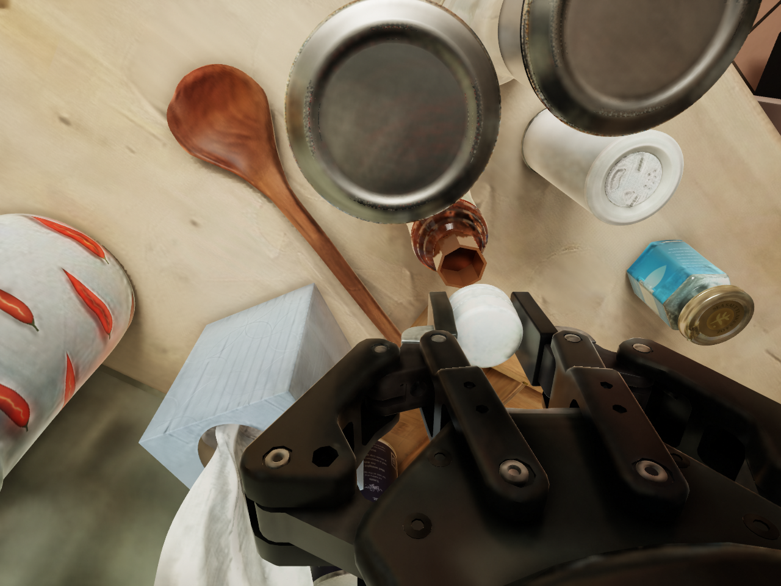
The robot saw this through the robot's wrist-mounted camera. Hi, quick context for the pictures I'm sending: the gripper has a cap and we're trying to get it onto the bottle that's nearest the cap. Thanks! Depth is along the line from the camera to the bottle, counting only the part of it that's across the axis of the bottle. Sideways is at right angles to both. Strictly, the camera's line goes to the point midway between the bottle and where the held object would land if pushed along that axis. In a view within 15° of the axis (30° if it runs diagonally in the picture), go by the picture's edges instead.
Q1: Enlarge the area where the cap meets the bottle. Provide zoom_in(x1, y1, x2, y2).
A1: zoom_in(380, 200, 550, 370)
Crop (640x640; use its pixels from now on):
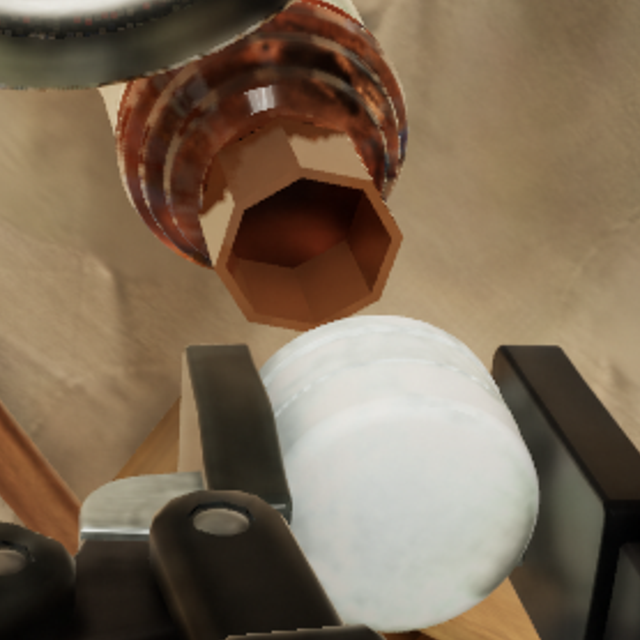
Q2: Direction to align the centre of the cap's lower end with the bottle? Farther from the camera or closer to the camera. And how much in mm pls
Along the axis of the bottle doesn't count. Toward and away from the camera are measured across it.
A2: closer, 5 mm
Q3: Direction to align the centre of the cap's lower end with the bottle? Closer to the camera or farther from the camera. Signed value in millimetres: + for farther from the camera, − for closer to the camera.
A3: -5
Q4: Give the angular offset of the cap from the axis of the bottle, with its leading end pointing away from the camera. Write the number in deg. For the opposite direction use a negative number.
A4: +6
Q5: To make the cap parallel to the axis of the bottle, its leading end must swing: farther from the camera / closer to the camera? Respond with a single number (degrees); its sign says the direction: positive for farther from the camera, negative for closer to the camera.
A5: -6
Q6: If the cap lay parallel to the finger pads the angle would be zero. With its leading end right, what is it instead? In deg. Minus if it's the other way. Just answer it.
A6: 0
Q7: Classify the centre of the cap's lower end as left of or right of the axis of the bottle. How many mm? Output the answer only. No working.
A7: left, 2 mm
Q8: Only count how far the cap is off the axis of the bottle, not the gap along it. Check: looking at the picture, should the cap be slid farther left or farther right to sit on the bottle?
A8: Farther right
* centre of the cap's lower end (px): (365, 433)
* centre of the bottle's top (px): (308, 253)
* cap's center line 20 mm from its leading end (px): (403, 528)
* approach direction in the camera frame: [-0.04, -0.51, 0.86]
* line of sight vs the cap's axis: 30°
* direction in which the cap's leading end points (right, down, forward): [0.00, -0.43, 0.90]
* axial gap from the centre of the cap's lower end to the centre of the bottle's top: 35 mm
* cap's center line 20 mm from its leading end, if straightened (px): (409, 543)
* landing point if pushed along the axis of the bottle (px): (307, 286)
